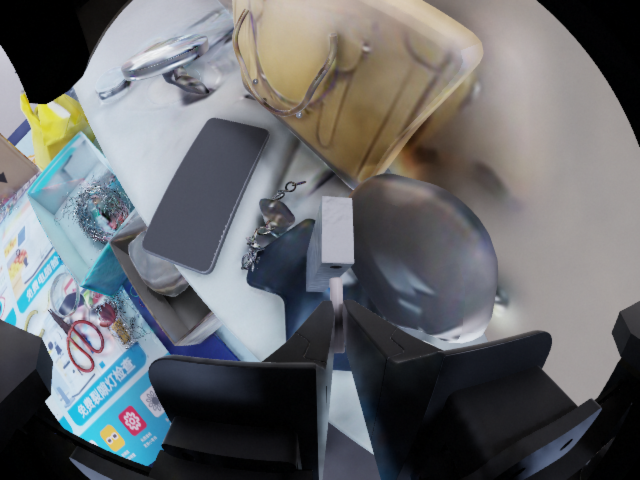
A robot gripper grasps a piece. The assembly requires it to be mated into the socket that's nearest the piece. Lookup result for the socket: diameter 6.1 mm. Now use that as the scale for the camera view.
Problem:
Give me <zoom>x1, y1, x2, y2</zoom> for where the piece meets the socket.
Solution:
<zoom>270, 230, 390, 350</zoom>
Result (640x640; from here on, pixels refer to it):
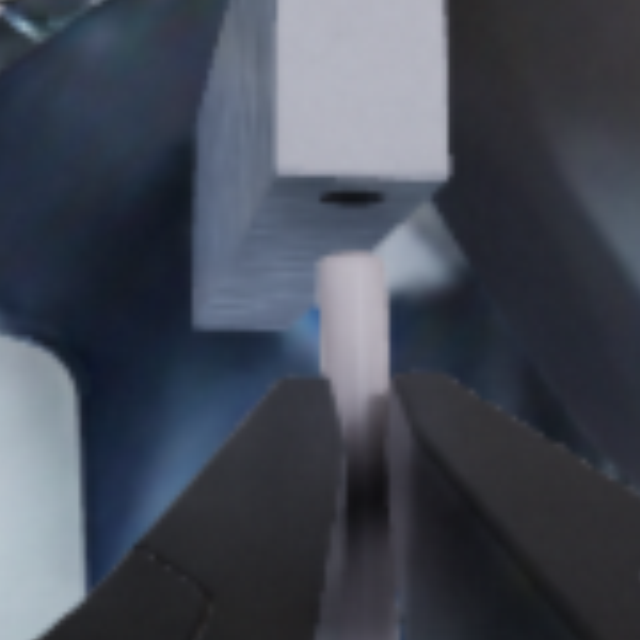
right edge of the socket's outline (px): [389, 198]
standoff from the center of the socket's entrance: 6.3 mm
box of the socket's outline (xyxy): [317, 190, 389, 206]
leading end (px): [351, 259]
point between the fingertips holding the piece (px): [349, 438]
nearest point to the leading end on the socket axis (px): [353, 269]
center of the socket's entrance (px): [353, 198]
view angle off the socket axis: 77°

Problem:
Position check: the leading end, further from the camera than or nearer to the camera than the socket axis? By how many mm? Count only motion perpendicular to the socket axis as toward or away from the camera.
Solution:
5.1 mm nearer

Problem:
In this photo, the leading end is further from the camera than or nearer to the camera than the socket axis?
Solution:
nearer
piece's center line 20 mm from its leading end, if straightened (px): [351, 499]
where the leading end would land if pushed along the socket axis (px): [351, 185]
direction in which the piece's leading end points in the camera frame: [-0.01, -0.92, 0.40]

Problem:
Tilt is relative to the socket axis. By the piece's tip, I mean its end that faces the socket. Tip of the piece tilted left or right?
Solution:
Left

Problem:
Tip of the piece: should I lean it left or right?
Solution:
Right.

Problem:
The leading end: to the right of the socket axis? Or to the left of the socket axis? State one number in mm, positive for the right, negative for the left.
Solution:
-0.2

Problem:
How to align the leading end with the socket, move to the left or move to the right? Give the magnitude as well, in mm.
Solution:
0.2 mm right
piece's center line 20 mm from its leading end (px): [359, 498]
